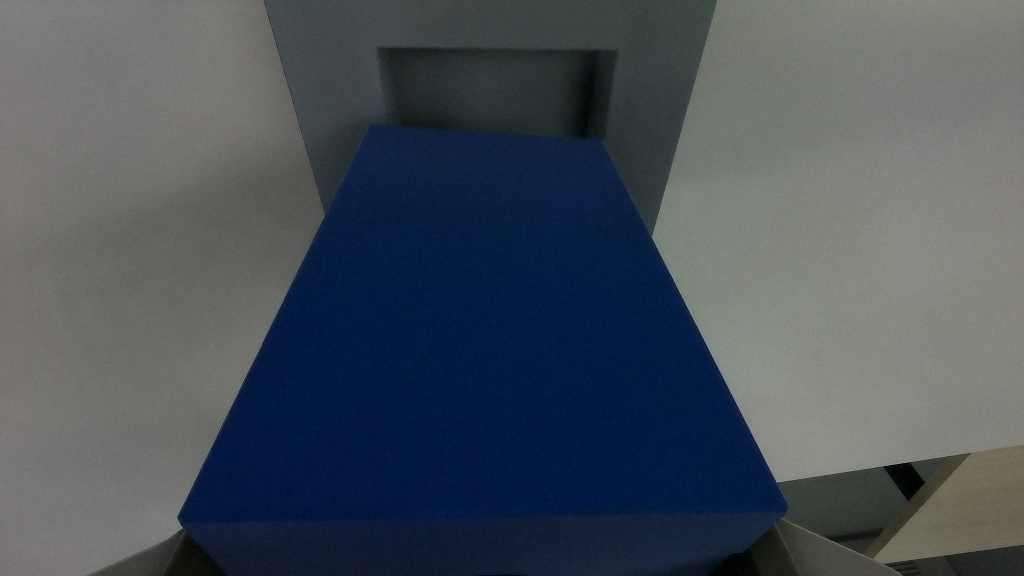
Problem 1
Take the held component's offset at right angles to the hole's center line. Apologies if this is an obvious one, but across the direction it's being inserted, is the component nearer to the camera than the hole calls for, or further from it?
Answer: further
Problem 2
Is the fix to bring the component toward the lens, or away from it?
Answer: Toward the lens, 5.8 mm.
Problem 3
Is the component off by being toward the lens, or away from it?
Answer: Away from the lens, 5.8 mm.
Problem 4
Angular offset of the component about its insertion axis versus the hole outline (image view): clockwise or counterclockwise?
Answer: clockwise
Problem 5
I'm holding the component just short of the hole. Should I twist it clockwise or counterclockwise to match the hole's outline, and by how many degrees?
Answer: Counterclockwise, 4 degrees.
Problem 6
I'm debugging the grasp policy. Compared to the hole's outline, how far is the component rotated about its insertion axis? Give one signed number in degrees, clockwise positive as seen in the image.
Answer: 4°
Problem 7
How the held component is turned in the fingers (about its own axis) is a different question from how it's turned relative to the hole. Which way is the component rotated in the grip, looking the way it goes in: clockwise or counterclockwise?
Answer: clockwise
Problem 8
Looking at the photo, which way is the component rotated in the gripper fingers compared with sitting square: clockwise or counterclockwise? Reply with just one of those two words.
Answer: clockwise
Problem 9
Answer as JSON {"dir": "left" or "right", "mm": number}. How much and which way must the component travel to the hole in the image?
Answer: {"dir": "right", "mm": 4.4}
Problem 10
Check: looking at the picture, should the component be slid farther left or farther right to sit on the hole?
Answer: Farther right
